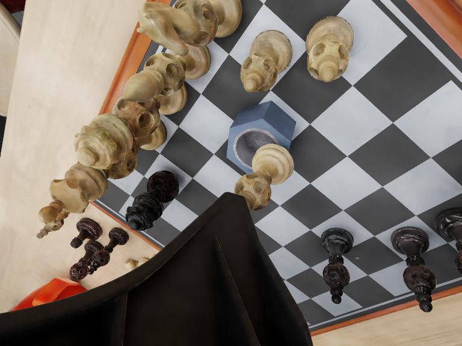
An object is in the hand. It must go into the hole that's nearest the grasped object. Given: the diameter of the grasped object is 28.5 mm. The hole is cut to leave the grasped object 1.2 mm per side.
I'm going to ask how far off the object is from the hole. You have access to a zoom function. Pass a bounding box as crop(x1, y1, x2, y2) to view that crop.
crop(200, 80, 350, 230)
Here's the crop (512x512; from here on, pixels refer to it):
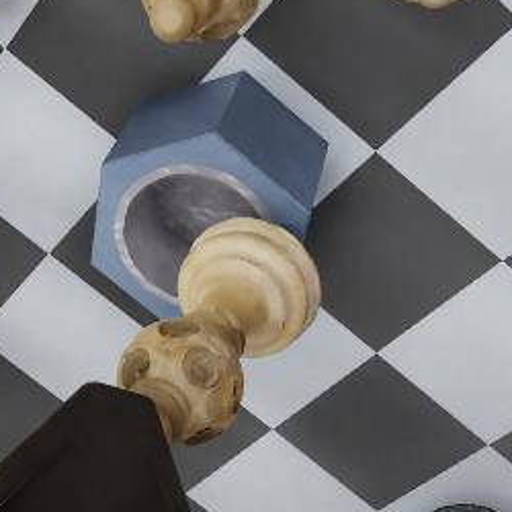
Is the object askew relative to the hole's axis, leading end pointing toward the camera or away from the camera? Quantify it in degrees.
Away, 5°
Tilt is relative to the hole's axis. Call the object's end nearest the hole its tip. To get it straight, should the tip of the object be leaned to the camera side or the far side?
Lean it 5° to the camera side.
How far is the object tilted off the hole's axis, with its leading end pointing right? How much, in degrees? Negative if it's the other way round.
11
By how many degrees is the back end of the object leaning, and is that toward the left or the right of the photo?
11°, toward the left.
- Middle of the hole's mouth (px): (194, 240)
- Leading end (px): (253, 282)
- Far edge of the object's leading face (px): (230, 338)
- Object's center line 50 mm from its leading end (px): (157, 403)
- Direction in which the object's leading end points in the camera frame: [0.43, -0.42, 0.80]
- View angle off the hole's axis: 33°
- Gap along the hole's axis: 7 mm
